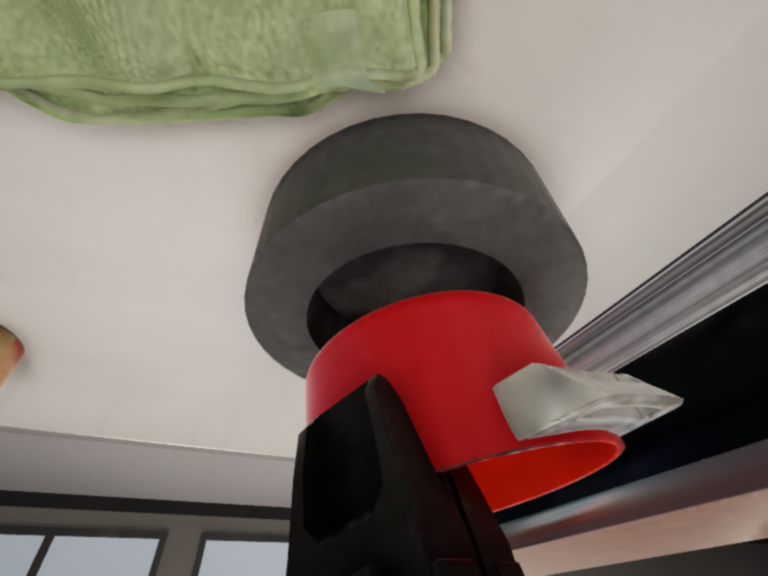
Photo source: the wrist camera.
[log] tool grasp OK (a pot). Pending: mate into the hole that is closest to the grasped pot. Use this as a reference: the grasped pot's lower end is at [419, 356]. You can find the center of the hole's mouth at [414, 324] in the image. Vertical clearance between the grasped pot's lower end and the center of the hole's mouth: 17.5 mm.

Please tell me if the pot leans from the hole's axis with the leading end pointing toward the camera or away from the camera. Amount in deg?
4° toward
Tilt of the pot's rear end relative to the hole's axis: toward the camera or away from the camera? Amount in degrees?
4° away
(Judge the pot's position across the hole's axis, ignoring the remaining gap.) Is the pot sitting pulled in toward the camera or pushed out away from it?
Pulled in toward the camera, 4.7 mm.
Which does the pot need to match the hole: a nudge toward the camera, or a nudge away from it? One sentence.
It needs a nudge away from the camera.
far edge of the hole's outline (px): [421, 377]
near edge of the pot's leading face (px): [413, 292]
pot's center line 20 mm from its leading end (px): [436, 409]
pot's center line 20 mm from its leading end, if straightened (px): [425, 409]
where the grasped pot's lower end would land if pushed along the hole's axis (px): [414, 317]
